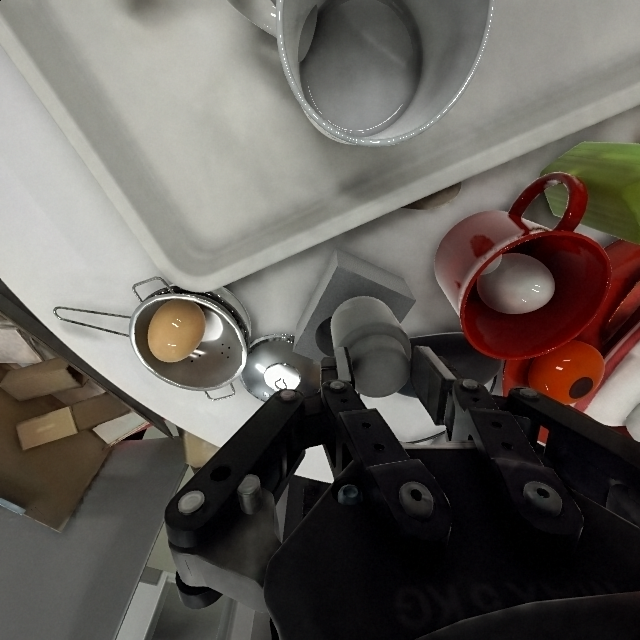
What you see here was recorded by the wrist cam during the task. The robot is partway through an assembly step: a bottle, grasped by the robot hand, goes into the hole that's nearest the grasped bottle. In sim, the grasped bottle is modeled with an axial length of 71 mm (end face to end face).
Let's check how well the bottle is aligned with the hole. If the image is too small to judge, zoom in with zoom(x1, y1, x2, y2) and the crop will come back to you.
zoom(250, 200, 500, 450)
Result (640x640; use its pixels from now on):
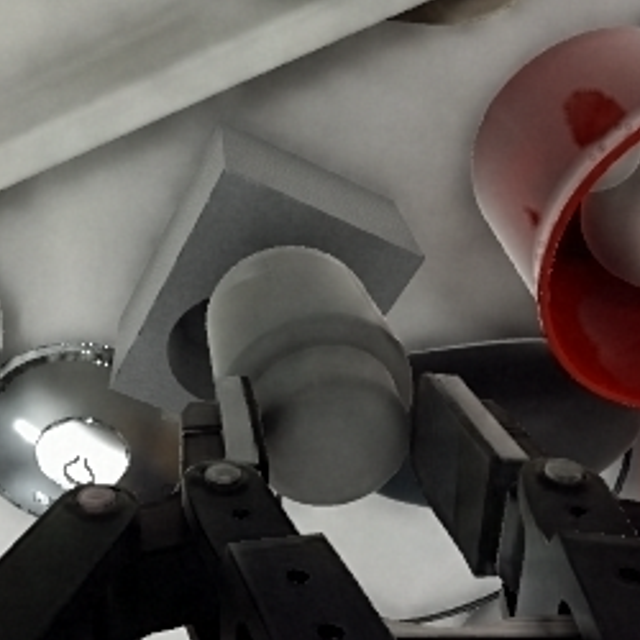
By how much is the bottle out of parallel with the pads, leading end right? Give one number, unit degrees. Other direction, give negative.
0
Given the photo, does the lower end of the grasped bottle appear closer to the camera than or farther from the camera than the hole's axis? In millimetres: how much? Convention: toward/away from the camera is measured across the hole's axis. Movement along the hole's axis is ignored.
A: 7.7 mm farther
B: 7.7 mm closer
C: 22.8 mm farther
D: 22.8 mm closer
D
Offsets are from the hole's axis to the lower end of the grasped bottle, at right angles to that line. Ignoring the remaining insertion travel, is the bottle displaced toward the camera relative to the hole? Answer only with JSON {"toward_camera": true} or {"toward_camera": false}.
{"toward_camera": true}
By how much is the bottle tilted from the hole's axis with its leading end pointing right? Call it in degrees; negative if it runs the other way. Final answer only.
-3
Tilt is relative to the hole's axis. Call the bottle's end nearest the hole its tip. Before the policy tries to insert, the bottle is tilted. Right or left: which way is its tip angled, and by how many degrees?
Left, 3 degrees
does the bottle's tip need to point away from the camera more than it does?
no
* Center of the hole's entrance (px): [239, 351]
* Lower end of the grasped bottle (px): [285, 316]
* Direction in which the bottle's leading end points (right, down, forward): [-0.01, -0.33, 0.94]
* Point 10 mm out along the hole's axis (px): [240, 369]
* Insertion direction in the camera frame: [0.02, -0.50, 0.87]
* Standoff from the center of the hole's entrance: 20.8 mm
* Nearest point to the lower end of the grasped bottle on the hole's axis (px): [242, 389]
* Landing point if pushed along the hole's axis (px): [278, 281]
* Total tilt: 11°
